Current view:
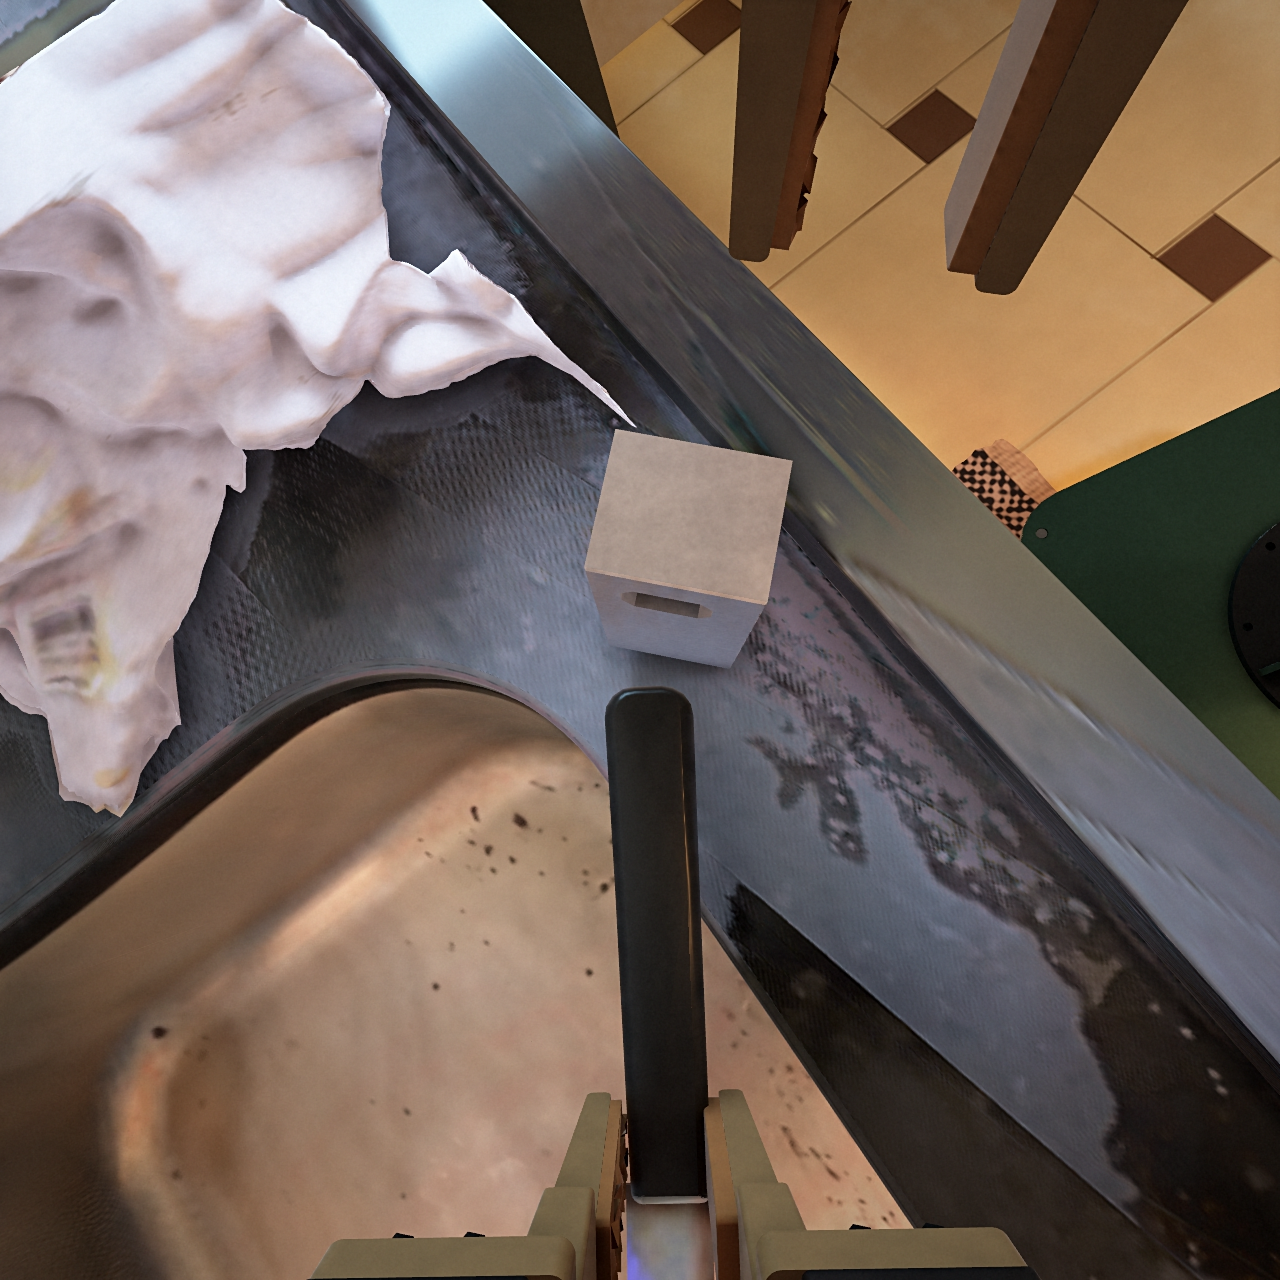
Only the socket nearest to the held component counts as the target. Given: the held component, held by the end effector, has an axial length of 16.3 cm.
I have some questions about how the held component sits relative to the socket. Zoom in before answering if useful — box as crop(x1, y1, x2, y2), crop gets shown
crop(290, 570, 800, 1080)
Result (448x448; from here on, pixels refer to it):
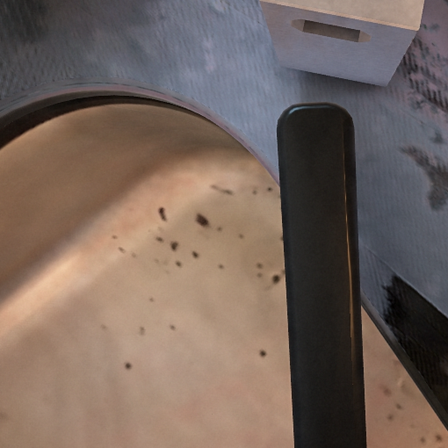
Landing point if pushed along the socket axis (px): (328, 31)
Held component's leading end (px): (313, 103)
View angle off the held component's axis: 79°
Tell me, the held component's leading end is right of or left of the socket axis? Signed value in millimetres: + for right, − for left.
-0.5
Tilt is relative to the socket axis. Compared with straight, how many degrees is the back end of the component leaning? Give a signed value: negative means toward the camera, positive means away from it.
-4°
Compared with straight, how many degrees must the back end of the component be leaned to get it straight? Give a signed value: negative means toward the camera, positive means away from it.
+4°
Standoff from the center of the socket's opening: 17.7 mm
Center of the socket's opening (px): (330, 31)
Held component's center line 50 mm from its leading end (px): (324, 334)
